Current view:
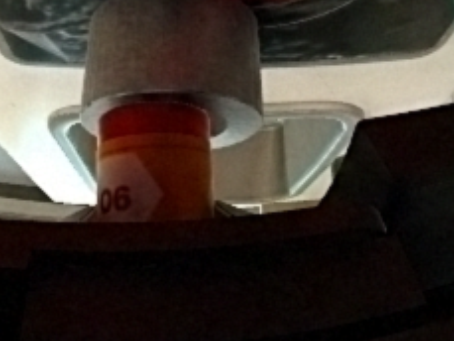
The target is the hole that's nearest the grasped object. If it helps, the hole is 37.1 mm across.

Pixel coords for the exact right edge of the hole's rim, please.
(227, 126)

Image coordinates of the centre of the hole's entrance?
(171, 126)

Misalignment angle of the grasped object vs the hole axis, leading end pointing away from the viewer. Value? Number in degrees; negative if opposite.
-1

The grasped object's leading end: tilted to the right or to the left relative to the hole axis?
Left

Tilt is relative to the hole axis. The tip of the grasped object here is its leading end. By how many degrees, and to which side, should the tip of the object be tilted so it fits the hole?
4° to the right

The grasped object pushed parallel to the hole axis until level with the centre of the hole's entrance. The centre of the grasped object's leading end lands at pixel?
(153, 113)

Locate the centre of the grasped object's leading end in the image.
(153, 117)

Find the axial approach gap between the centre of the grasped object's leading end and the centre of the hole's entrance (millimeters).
1

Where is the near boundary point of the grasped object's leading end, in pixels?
(153, 97)

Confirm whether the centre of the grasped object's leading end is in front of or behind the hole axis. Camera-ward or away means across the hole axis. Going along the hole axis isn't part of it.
In front

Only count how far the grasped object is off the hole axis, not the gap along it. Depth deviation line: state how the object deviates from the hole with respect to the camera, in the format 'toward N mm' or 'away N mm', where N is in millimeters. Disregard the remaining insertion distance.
toward 12 mm

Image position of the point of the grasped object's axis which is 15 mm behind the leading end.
(154, 163)
